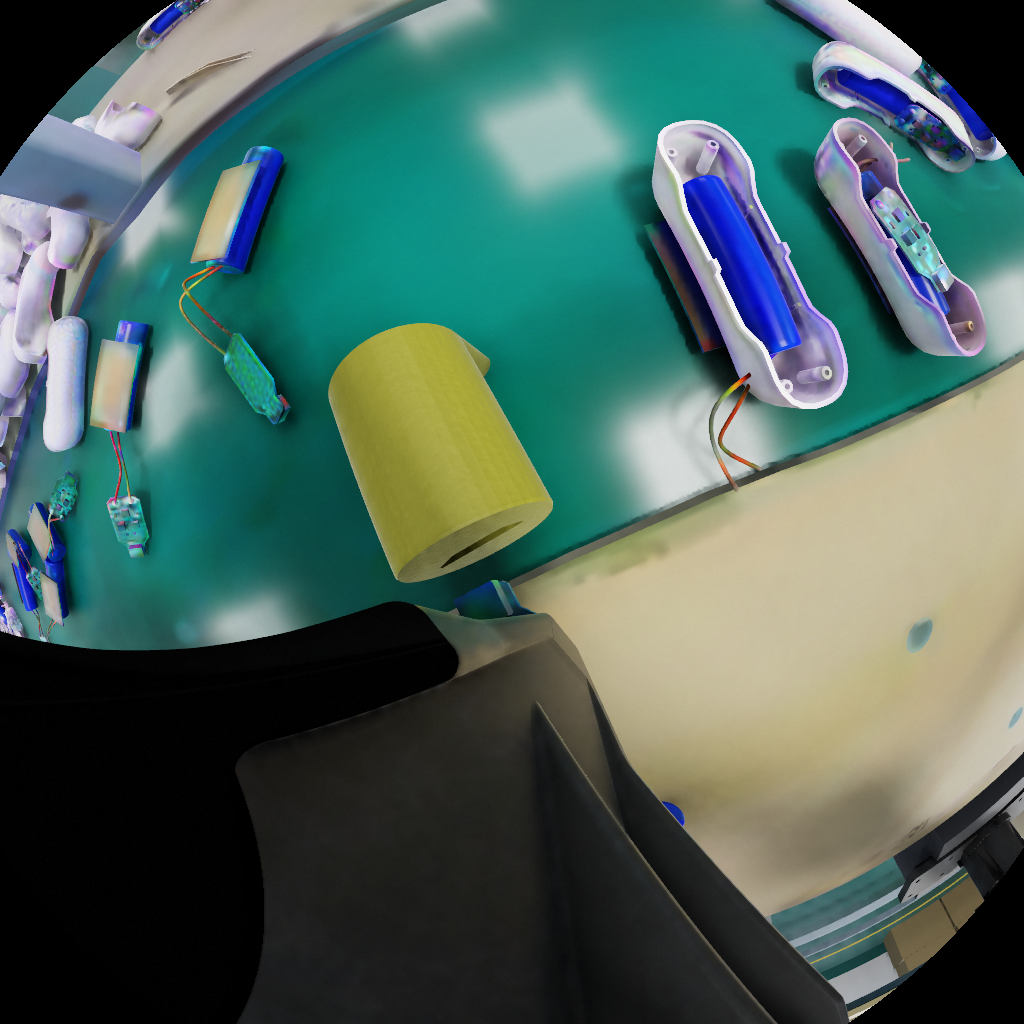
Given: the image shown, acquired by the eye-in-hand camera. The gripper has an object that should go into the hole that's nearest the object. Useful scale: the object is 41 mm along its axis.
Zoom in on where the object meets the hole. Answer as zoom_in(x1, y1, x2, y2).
zoom_in(360, 420, 600, 660)
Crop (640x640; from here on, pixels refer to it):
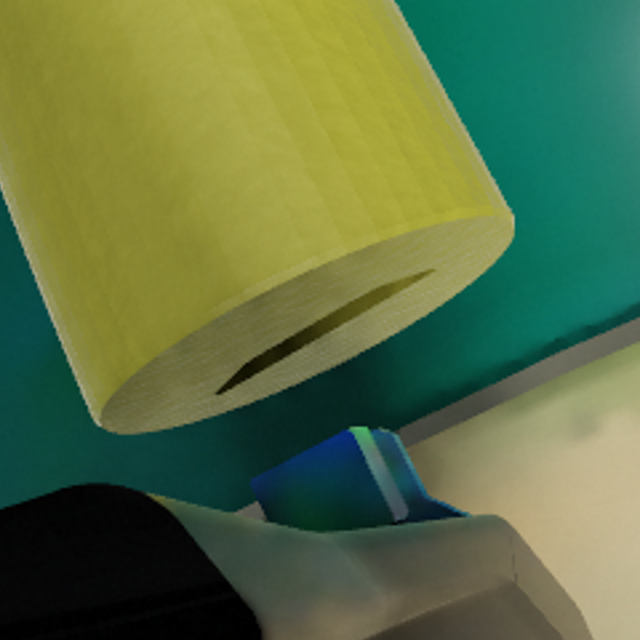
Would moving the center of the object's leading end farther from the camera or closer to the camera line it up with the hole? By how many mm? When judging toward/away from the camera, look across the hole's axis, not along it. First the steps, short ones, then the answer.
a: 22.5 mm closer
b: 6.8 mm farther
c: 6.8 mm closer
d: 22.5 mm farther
Leading end at (309, 452), hole at (311, 333)
Gap along the axis ≈ 9.3 mm
Pushed straight in, it lands at (255, 339)
Its miss has a component of 18.7 px closer to the camera
Scale that way ≈ 2.76 px/mm
Offset = 18.7 / 2.76 = 6.8 mm
Final answer: b
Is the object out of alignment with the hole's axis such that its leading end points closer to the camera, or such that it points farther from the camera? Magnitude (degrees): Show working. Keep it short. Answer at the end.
If it were straight, the object would be seen about 84° from end-on
It's seen about 85° from end-on
Its back end leans 85 - 84 = 1° farther from the camera, so its leading end points closer to the camera
Final answer: closer, 1°
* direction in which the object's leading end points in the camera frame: [-0.44, -0.87, 0.22]
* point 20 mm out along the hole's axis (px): (422, 559)
